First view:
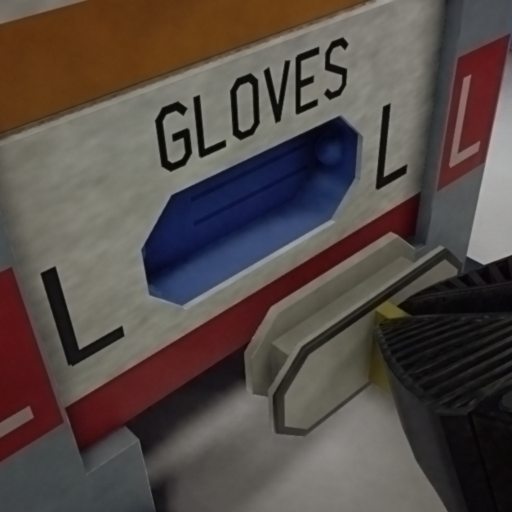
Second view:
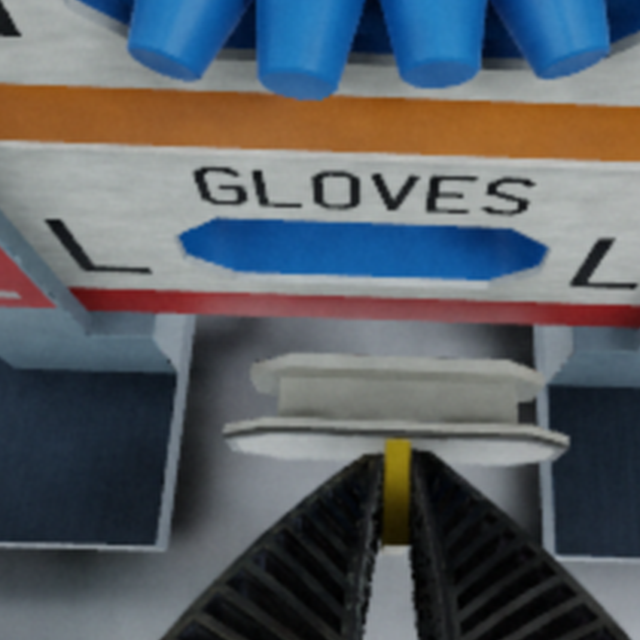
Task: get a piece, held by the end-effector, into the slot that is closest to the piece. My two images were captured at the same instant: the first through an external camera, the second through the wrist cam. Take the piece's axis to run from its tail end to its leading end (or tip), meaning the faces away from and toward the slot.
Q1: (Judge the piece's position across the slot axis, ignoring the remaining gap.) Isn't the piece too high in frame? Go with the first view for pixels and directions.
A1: No

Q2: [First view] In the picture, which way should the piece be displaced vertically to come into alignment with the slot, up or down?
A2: Up

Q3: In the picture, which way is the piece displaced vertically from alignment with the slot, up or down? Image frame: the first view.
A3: Down

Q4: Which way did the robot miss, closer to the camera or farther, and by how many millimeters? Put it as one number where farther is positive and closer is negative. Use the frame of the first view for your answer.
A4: +21.3 mm

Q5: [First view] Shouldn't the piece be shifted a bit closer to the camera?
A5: Yes

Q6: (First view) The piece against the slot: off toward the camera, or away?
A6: away
